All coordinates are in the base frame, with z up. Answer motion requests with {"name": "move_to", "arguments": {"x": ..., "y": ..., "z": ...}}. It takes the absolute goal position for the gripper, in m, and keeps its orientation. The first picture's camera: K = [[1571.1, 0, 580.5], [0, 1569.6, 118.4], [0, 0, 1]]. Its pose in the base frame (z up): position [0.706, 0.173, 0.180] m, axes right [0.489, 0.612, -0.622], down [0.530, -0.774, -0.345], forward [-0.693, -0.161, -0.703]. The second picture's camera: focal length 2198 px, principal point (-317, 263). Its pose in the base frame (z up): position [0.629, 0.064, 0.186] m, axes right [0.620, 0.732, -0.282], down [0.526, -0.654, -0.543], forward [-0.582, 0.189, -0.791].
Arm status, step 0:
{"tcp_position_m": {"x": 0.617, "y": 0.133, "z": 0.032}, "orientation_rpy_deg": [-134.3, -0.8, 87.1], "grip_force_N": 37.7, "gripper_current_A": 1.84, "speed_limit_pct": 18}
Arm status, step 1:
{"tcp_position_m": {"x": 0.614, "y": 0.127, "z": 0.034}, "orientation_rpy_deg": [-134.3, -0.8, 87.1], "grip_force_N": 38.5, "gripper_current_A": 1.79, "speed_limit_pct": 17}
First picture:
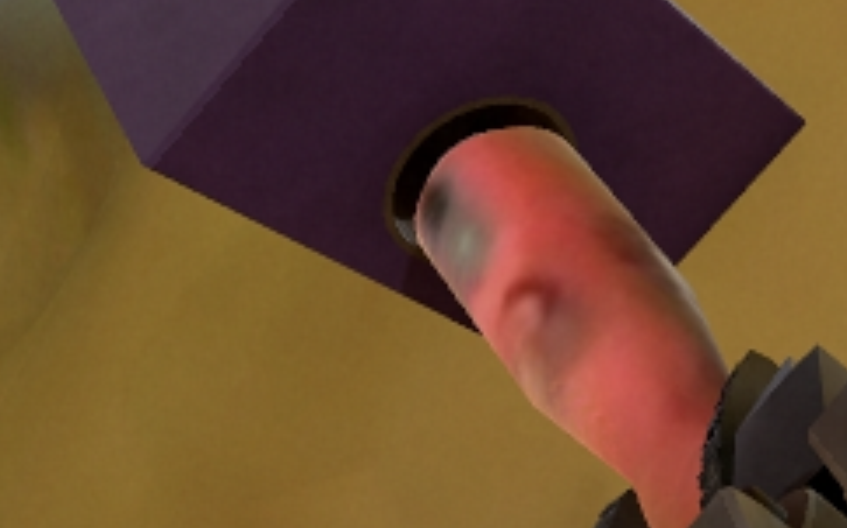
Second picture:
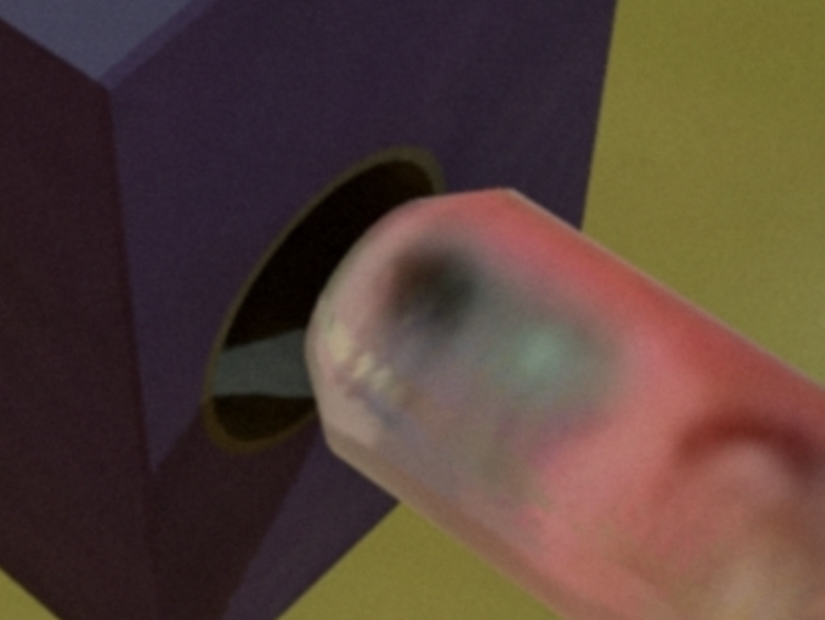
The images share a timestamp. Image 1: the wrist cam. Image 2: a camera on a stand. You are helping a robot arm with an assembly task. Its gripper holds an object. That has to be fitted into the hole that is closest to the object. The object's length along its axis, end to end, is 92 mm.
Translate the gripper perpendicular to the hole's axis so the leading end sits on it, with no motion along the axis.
{"name": "move_to", "arguments": {"x": 0.614, "y": 0.126, "z": 0.031}}
